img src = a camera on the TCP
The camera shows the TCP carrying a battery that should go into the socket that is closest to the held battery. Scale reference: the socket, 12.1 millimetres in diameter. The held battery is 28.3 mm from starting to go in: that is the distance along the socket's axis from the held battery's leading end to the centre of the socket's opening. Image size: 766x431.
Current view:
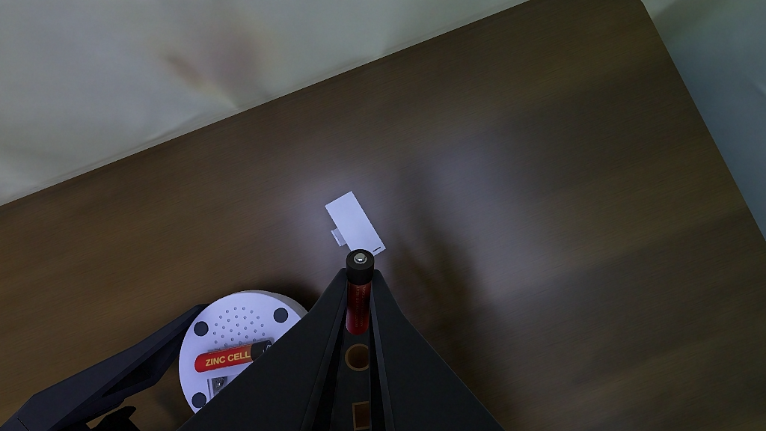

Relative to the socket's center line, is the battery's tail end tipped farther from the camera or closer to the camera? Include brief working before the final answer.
If it were straight, the battery would be seen about 38° from end-on
It's seen about 30° from end-on
Its tail end leans 38 - 30 = 8° closer to the camera, so its leading end points farther from the camera
=> Closer

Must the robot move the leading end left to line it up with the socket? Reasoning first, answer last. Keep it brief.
Leading end at (357, 324), socket at (359, 356)
Gap along the axis ≈ 28.3 mm
Pushed straight in, it lands at (354, 362)
Its miss has a component of 4.1 px left
Scale that way ≈ 1.97 px/mm
Offset = 4.1 / 1.97 = 2.1 mm
=> No

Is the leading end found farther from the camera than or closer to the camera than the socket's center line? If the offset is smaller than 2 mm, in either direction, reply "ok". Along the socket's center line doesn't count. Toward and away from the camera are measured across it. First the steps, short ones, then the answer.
Leading end at (357, 324), socket at (359, 356)
Gap along the axis ≈ 28.3 mm
Pushed straight in, it lands at (354, 362)
Its miss has a component of 5.7 px closer to the camera
Scale that way ≈ 1.9 px/mm
Offset = 5.7 / 1.9 = 3.0 mm
=> Closer

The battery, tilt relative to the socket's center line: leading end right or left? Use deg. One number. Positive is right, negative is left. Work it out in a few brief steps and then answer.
Leading end at (357, 324)
30 mm back along its center line: (359, 282)
If it were straight, that would be at (360, 274)
The difference has a component of 0.8 px left
At about 2.57 px/mm, that's 0.8 / 2.57 = 0.3 mm
Its tail end leans asin(0.3 / 30) = 1° that way, so its leading end points right
=> 1

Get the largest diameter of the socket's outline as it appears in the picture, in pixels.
24 px

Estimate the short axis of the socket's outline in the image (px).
22 px

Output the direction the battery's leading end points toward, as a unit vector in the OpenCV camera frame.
[-0.08, 0.79, 0.61]

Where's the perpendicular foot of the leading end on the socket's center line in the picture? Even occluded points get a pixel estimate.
(362, 319)
